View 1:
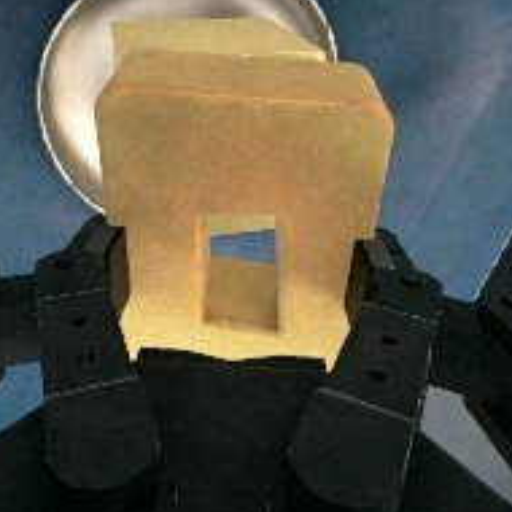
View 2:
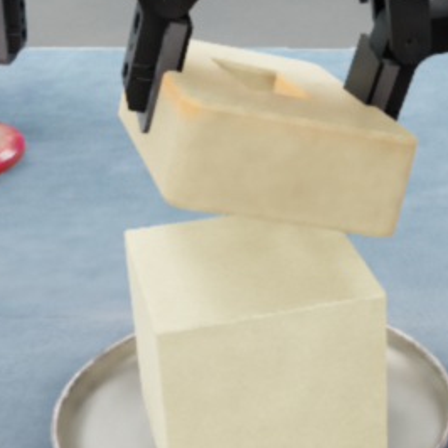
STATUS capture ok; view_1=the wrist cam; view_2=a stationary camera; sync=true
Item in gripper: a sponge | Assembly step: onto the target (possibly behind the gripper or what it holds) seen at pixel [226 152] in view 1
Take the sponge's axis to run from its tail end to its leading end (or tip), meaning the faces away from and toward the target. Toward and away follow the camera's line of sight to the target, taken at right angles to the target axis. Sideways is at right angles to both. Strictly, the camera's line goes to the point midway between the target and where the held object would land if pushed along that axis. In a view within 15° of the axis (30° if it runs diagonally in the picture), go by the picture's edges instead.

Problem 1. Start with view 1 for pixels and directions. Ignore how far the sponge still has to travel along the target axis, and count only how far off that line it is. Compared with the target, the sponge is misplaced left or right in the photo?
Left

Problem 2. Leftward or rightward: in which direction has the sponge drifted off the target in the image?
Leftward

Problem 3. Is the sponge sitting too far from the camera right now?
Yes

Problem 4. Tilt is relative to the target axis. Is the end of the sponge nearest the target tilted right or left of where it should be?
right
